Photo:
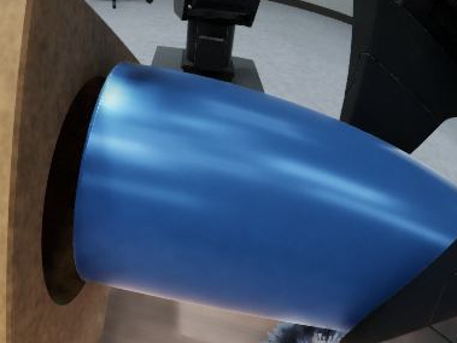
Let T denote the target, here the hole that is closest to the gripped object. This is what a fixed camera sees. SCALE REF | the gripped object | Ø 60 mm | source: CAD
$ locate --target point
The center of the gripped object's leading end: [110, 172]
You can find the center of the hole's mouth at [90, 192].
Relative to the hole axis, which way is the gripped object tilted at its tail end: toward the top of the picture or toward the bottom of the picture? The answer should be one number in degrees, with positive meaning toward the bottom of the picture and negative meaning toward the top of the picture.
1.2

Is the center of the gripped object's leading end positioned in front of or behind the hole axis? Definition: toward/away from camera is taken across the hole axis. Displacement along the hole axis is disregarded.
Behind

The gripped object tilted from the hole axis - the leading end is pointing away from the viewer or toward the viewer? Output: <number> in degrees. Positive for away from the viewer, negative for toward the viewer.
-1.0

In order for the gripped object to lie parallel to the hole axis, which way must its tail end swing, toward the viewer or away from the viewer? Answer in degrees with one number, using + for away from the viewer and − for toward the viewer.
-1.0

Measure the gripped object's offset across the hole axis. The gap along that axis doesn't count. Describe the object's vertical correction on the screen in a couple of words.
Move it down

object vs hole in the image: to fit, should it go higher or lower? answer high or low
low
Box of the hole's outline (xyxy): [41, 76, 119, 305]
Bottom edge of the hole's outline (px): [72, 300]
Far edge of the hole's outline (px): [113, 193]
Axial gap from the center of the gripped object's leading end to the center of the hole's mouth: 4 mm
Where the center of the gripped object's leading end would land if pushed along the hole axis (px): [97, 169]
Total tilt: 1.6°
